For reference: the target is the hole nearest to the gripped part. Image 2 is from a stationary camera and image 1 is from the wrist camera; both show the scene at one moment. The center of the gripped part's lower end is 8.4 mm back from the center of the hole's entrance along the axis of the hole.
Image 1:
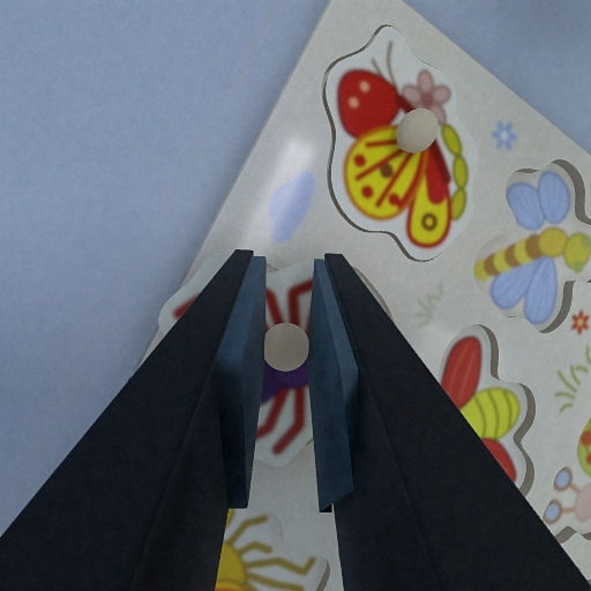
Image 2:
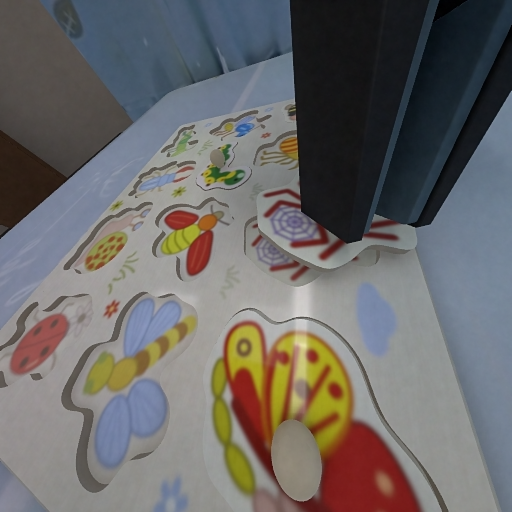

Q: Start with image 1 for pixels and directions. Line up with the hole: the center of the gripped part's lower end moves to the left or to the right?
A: Right

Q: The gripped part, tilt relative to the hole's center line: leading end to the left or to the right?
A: Right

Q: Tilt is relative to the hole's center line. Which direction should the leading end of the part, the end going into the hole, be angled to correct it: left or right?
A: left

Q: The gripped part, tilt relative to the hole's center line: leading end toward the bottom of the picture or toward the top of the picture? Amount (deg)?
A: 2.4° down

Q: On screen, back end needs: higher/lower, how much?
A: Lower, 2.4°

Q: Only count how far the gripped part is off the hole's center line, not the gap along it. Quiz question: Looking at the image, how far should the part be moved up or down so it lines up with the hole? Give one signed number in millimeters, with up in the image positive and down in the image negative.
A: -1 mm
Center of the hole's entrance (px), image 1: (304, 350)
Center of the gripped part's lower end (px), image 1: (277, 354)
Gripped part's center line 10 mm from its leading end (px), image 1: (276, 362)
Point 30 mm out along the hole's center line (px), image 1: (334, 380)
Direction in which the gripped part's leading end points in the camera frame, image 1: [-0.03, -0.01, 1.00]
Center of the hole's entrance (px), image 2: (306, 228)
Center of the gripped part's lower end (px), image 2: (328, 211)
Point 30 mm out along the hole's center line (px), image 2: (310, 174)
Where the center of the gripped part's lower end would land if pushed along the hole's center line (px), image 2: (325, 223)
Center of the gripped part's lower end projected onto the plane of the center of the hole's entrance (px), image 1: (273, 347)
